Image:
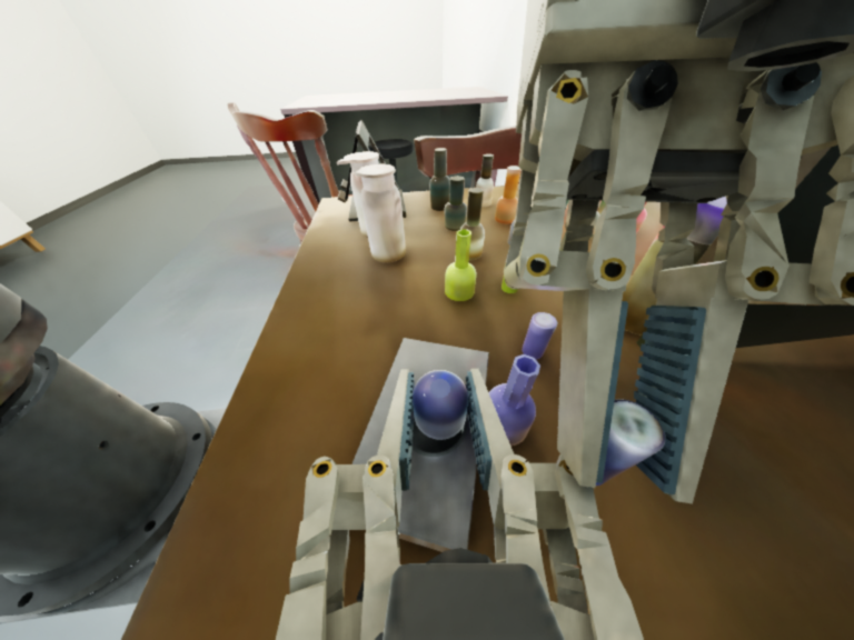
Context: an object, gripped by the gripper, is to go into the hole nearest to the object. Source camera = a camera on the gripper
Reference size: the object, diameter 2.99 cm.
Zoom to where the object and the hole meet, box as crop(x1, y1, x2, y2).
crop(380, 340, 540, 500)
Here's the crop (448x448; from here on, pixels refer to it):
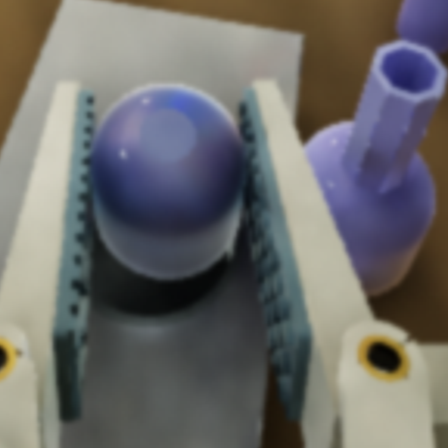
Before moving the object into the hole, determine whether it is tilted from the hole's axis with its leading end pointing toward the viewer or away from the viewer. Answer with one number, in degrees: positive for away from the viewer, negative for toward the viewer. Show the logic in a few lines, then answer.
If it were straight, the object would be seen about 26° from end-on
It's seen about 22° from end-on
Its back end leans 26 - 22 = 4° toward the viewer, so its leading end points away from the viewer
So: 4
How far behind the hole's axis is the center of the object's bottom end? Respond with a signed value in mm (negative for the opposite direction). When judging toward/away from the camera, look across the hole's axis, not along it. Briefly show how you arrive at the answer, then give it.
Leading end at [167, 207], hole at [148, 225]
Gap along the axis ≈ 0.9 mm
Pushed straight in, it lands at [167, 209]
Its miss has a component of 16.3 px away from the viewer
Scale that way ≈ 4.65 px/mm
Offset = 16.3 / 4.65 = 3.5 mm
So: 3.5
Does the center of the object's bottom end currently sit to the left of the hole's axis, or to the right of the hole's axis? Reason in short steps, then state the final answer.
Leading end at [167, 207], hole at [148, 225]
Gap along the axis ≈ 0.9 mm
Pushed straight in, it lands at [167, 209]
Its miss has a component of 19.0 px to the right
Scale that way ≈ 4.83 px/mm
Offset = 19.0 / 4.83 = 3.9 mm
So: Right
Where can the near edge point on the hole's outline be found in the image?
[147, 316]
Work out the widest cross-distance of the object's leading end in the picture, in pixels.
143 px
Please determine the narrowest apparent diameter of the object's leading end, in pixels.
139 px
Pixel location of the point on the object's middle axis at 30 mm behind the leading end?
[167, 140]
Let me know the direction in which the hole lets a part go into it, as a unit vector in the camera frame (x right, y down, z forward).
[0.03, 0.71, 0.71]
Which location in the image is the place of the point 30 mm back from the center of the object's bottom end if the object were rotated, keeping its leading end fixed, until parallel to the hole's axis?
[168, 130]
